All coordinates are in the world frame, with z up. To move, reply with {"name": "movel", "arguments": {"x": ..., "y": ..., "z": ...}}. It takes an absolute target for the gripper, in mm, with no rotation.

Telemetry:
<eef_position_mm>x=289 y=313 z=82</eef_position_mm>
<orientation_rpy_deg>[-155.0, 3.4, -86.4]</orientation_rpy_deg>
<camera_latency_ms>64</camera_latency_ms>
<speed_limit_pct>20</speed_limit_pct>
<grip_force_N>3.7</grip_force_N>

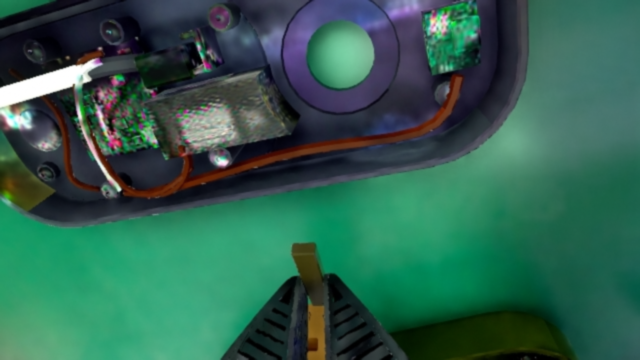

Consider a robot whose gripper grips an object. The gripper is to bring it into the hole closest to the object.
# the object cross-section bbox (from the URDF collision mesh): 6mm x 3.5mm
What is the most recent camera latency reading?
64 ms
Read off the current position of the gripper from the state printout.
x=289 y=313 z=82
